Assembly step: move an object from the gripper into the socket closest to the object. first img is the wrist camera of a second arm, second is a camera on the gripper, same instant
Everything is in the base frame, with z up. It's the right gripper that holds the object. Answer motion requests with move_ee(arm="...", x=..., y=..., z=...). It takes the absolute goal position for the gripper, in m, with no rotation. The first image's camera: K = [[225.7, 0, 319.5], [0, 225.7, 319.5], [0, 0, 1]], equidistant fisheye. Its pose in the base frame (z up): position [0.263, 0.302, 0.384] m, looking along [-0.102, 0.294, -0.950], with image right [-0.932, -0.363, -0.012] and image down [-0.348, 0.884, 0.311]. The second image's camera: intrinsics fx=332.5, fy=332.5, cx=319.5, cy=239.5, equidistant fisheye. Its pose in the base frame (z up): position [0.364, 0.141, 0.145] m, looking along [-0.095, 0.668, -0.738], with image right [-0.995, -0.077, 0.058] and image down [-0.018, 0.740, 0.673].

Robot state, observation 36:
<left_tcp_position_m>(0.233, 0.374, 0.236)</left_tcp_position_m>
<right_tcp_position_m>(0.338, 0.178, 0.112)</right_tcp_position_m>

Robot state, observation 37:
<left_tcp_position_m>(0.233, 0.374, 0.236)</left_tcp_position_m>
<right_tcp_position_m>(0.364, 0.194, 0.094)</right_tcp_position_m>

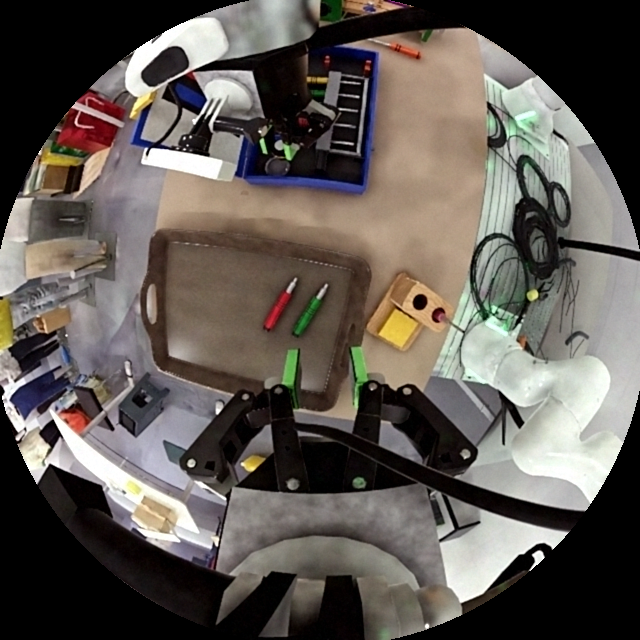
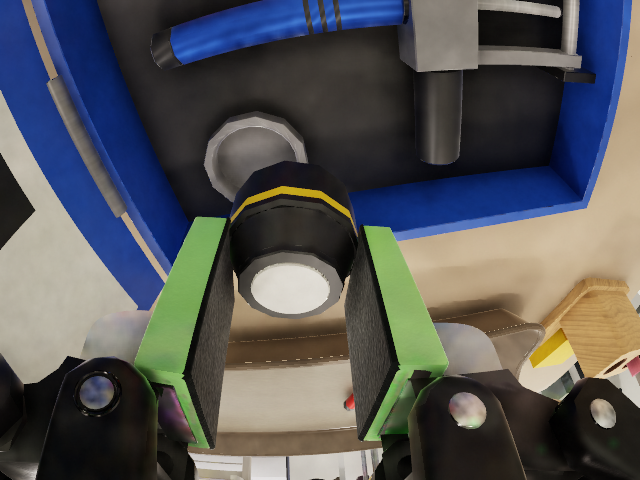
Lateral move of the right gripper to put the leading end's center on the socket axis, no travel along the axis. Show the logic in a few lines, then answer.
Now at (0.364, 0.194, 0.094)
Move by (0.014, 0.012, 0.000)
x: 0.364 + 0.014 = 0.378
y: 0.194 + 0.012 = 0.206
z: 0.094 + 0.000 = 0.094
=> move_ee(arm="right", x=0.378, y=0.206, z=0.094)

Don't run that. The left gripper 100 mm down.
move_ee(arm="left", x=0.233, y=0.374, z=0.136)

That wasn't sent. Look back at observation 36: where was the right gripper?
(0.338, 0.178, 0.112)
